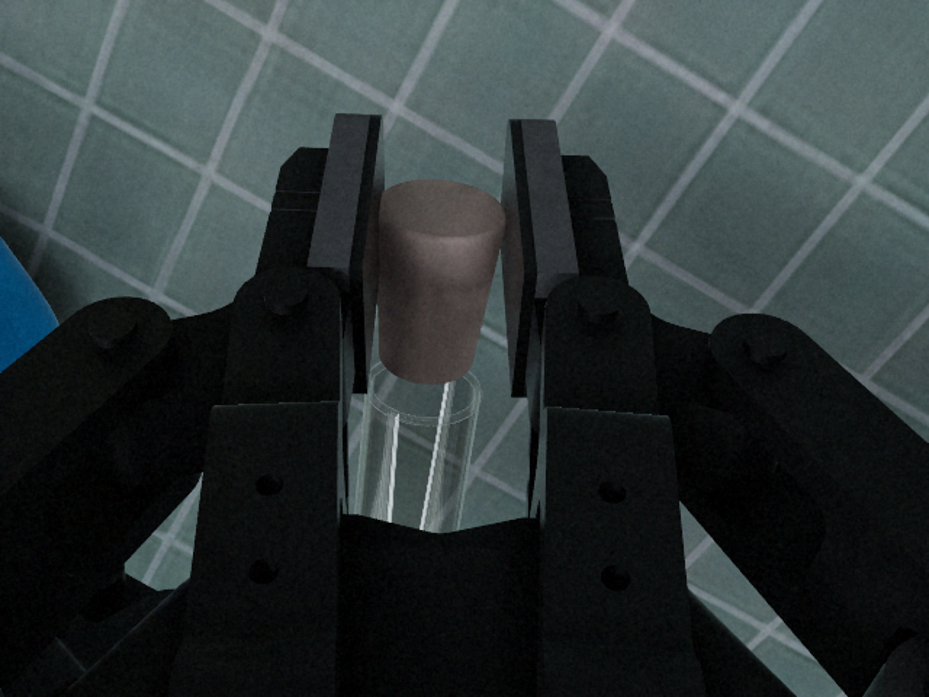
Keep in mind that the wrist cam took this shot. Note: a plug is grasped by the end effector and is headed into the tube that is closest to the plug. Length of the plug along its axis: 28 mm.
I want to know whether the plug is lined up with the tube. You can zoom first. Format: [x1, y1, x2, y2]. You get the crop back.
[260, 190, 560, 490]
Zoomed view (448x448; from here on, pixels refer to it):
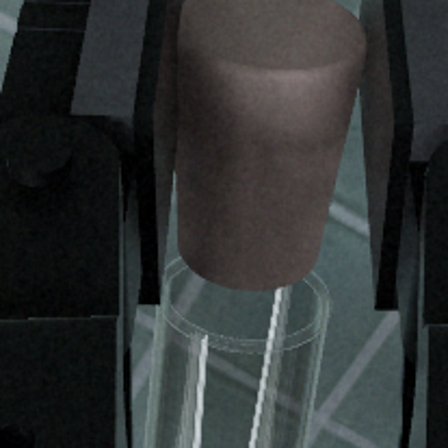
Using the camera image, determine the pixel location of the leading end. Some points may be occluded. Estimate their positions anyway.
(247, 251)
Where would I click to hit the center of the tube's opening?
(244, 292)
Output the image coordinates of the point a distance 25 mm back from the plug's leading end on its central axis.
(268, 47)
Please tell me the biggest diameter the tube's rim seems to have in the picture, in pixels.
153 px
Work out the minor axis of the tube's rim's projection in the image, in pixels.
86 px
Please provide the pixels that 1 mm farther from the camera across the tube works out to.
5.1
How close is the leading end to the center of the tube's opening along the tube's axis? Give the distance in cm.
0.43 cm
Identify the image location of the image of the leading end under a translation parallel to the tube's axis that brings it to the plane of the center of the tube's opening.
(243, 283)
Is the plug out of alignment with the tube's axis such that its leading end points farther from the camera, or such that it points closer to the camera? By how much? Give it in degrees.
farther, 2.8°
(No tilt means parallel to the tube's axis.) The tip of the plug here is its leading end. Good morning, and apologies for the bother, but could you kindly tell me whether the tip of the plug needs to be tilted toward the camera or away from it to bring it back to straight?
Toward
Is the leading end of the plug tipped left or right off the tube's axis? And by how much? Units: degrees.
right, 1.0°
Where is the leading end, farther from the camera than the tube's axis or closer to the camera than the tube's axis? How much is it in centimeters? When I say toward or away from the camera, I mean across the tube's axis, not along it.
farther, 0.17 cm
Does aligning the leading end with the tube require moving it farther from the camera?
no
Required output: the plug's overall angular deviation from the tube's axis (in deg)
2.9°
